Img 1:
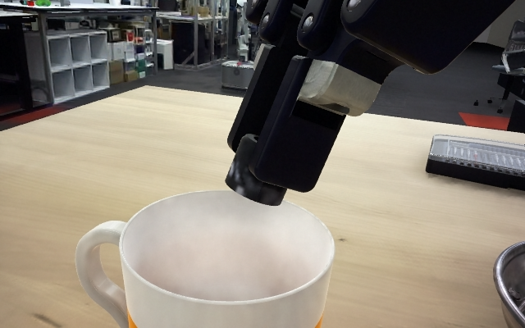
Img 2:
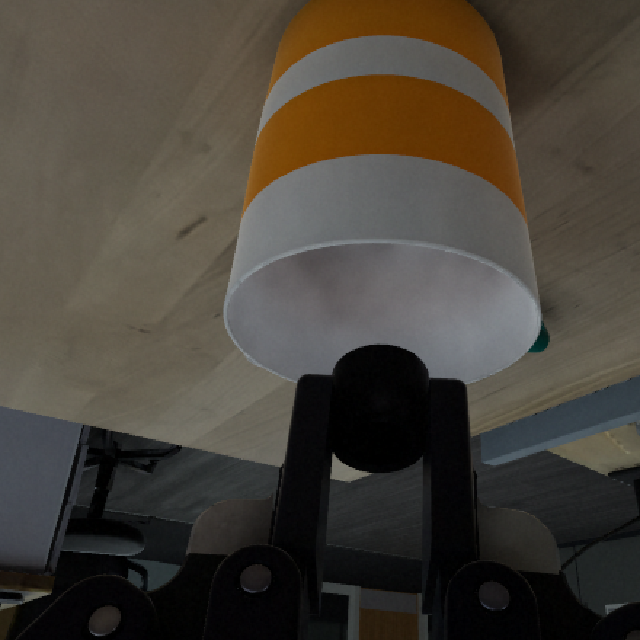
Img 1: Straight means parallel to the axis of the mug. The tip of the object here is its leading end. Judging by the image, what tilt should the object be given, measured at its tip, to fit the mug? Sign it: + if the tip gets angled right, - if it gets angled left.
18.5°

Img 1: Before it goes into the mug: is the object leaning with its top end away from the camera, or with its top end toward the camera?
away

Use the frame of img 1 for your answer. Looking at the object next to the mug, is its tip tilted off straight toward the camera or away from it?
Its tip is tilted off toward the camera.

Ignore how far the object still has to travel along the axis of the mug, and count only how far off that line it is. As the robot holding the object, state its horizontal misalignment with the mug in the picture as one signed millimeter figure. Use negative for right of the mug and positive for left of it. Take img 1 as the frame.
-7.1 mm

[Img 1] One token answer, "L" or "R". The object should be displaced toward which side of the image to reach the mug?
L

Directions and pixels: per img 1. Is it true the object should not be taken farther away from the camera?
Yes

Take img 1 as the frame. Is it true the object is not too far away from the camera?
No
